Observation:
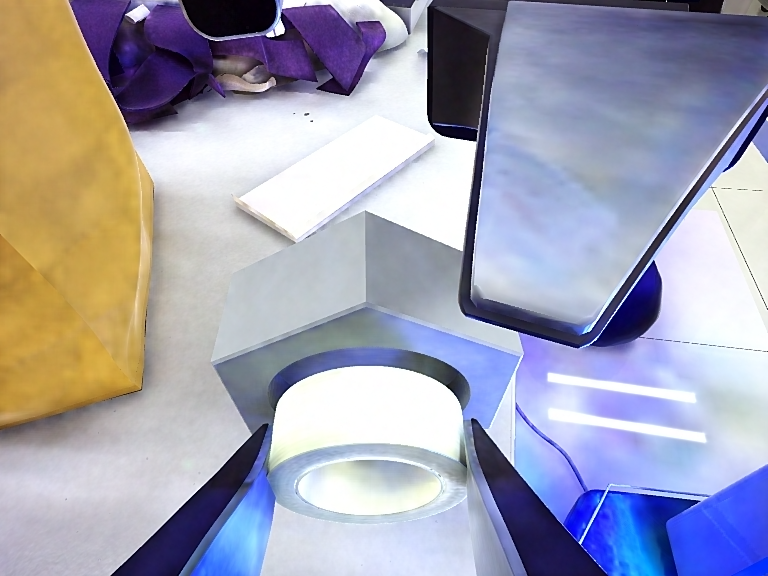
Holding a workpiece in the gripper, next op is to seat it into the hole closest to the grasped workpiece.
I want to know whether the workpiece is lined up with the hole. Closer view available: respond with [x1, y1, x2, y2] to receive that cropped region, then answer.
[180, 186, 570, 576]
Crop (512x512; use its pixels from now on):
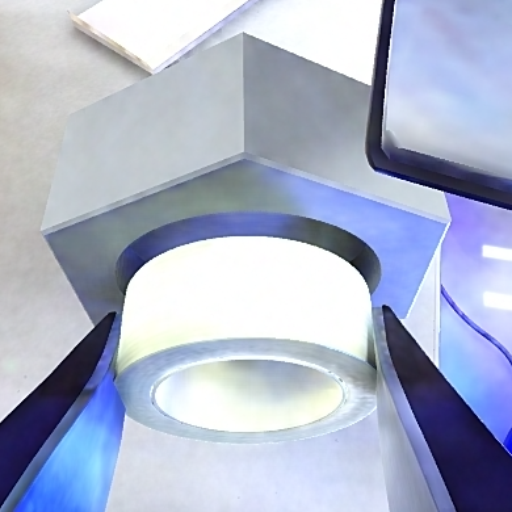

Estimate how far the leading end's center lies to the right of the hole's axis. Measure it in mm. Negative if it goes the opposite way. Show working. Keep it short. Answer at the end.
Leading end at (249, 304), hole at (249, 282)
Gap along the axis ≈ 4.2 mm
Pushed straight in, it lands at (248, 284)
Its miss has a component of 1.1 px to the left
Scale that way ≈ 5.17 px/mm
Offset = 1.1 / 5.17 = 0.2 mm
Answer: -0.2

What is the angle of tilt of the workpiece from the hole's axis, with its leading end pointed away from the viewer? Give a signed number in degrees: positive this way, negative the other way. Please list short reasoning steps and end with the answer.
Leading end at (249, 304)
10 mm back along its center line: (249, 355)
If it were straight, that would be at (249, 357)
The difference has a component of 1.8 px toward the viewer
At about 2.0 px/mm, that's 1.8 / 2.0 = 0.9 mm
Its back end leans asin(0.9 / 10) = 5° that way, so its leading end points away from the viewer
Answer: 5
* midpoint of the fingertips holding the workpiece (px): (246, 329)
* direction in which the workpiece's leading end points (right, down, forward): [-0.03, -0.70, 0.71]
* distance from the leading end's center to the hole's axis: 0.7 mm
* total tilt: 5 degrees
